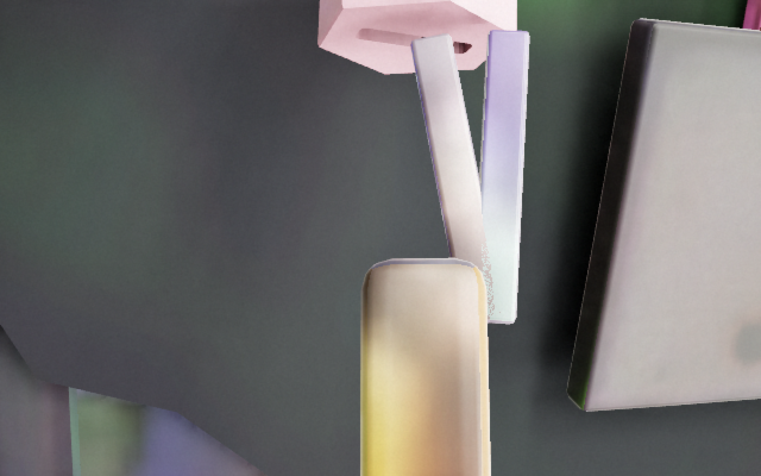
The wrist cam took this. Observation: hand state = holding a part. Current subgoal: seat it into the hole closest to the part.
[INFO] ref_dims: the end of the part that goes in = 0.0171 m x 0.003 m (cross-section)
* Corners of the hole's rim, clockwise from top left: (361, 27), (474, 44), (463, 54), (353, 38)
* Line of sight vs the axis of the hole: 67.6°
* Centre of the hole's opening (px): (414, 41)

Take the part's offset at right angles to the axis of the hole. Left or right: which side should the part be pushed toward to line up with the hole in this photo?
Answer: left

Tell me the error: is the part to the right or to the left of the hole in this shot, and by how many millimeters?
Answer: To the right, 8.4 millimeters
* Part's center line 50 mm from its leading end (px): (473, 381)

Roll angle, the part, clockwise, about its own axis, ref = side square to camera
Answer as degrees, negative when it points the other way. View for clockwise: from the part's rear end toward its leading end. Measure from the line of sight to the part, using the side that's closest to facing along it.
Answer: 1.5

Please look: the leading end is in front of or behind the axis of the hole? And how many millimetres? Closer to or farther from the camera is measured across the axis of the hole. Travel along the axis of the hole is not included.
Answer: In front, 10.9 mm
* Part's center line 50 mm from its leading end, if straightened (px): (464, 381)
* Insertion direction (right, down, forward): [0.03, -0.99, 0.17]
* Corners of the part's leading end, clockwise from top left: (411, 29), (529, 26), (528, 35), (412, 37)

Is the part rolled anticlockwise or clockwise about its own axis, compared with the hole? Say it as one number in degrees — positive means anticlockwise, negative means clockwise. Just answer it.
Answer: 21.4

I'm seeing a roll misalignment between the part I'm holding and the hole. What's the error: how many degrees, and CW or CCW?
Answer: 21.4° CCW

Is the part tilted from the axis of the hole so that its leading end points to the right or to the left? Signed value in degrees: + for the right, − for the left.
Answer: -1.4

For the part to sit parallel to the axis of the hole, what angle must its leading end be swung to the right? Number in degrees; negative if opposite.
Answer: 1.4
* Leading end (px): (470, 32)
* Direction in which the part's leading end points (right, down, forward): [0.01, -0.98, 0.18]
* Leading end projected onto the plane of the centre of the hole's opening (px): (470, 12)

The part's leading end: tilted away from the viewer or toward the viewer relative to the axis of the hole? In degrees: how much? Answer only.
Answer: Away, 0.5°
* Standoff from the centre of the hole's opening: 3.0 mm
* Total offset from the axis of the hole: 13.7 mm
